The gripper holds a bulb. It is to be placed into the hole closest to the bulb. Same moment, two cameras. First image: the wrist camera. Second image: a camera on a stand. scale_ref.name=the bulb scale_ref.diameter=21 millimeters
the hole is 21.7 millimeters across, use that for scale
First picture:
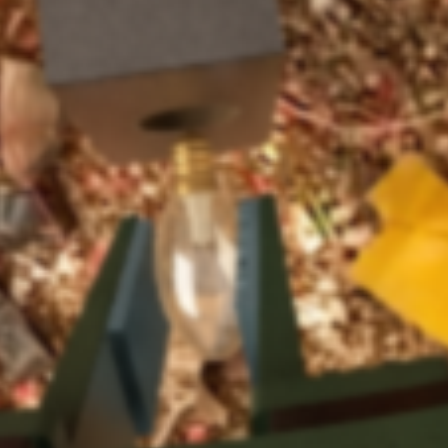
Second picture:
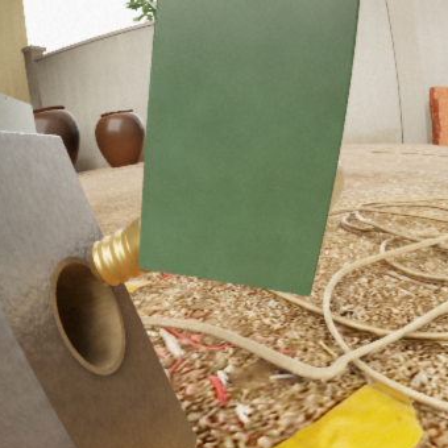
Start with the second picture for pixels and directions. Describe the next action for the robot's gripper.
Shift the bulb 0.8 cm down in the image and 0.1 cm farther from the camera. Then push it straight in.
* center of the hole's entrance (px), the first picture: [187, 119]
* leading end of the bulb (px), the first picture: [188, 132]
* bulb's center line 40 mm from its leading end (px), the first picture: [212, 323]
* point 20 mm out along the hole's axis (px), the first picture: [200, 208]
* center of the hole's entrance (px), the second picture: [91, 314]
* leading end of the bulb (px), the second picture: [94, 268]
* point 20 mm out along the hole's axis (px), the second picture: [182, 279]
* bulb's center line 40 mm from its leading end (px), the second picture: [298, 183]
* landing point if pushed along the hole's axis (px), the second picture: [74, 277]
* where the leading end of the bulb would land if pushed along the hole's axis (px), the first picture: [185, 111]
